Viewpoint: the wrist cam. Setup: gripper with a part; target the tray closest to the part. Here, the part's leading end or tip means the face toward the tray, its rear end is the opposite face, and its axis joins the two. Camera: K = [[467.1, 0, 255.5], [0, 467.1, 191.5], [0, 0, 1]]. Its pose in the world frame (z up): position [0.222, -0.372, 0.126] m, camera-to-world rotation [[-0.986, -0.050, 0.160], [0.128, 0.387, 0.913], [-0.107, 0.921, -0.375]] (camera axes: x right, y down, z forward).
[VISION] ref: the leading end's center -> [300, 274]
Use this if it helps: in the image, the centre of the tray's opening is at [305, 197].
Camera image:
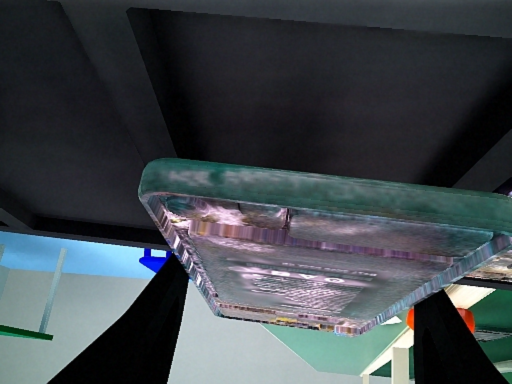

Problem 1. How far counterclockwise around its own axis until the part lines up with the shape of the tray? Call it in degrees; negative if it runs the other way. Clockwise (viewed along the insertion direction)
-1

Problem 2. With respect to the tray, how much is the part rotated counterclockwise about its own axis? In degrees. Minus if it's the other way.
1

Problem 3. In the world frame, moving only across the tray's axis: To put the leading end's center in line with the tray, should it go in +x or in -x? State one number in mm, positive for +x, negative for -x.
-0.2

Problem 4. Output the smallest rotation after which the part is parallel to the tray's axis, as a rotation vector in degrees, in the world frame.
[-1, -1, 0]

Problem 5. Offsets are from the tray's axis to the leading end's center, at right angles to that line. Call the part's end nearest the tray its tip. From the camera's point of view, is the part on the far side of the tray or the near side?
The far side

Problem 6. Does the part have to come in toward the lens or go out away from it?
in

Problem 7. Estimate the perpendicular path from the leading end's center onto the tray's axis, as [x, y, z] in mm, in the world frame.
[-0.2, -5.7, 0.0]

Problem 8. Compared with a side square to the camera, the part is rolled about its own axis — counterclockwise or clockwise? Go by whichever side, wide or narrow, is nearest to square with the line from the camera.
Clockwise

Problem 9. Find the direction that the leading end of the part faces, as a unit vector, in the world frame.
[-0.02, 0.02, -1.00]

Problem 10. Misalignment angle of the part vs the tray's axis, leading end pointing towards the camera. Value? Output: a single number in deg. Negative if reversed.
-1

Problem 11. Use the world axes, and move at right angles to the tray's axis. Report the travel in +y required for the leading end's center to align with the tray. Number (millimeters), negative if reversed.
-5.7

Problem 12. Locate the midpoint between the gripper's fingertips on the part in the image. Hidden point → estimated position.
[302, 271]

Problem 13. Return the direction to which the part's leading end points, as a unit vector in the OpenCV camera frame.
[0.13, -0.91, 0.39]

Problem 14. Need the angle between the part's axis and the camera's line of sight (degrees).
76°

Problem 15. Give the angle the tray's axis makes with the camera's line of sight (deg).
68°

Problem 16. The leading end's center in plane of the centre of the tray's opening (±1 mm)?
No

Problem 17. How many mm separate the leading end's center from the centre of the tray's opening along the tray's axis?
26.6 mm

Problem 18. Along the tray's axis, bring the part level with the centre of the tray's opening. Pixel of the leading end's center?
[305, 203]

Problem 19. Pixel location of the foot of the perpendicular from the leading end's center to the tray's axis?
[300, 271]
